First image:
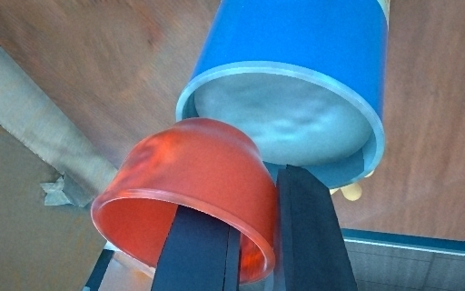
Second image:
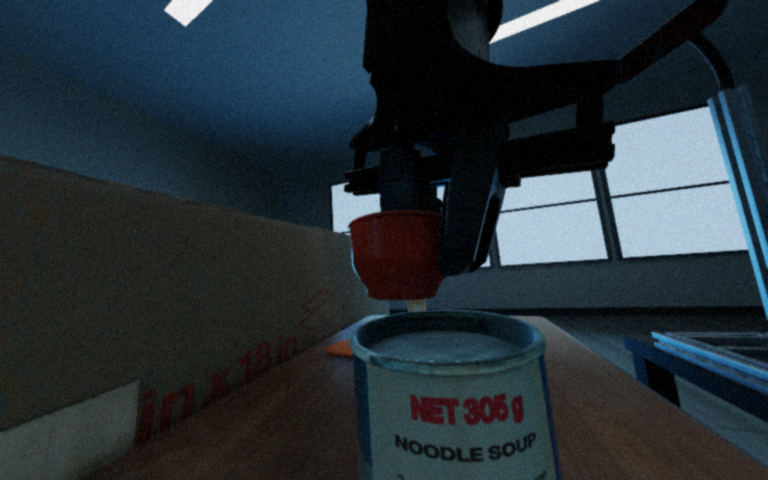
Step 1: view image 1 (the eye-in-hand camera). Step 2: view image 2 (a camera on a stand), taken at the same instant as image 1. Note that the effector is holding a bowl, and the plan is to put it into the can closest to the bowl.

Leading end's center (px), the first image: [214, 147]
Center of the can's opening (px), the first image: [274, 141]
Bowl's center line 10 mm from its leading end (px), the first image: [205, 175]
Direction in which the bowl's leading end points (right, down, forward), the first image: [0.24, -0.76, 0.60]
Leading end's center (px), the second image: [402, 298]
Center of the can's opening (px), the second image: [437, 326]
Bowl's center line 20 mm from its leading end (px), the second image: [401, 252]
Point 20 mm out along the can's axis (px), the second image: [432, 271]
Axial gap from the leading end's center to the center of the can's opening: 9.1 mm
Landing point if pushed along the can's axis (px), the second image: [404, 320]
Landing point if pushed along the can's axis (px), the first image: [222, 123]
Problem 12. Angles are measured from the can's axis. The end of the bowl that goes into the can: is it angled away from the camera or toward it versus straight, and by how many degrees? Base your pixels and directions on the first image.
Away from the camera, 5.6°
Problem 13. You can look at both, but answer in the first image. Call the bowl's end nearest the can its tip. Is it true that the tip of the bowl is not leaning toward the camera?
Yes
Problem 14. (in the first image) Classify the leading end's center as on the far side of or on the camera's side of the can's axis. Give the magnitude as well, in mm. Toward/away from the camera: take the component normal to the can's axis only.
2.2 mm to the camera's side
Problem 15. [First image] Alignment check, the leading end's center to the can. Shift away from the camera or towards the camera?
Away
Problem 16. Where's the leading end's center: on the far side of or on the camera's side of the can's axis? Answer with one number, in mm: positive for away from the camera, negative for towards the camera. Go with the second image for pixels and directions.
11.4
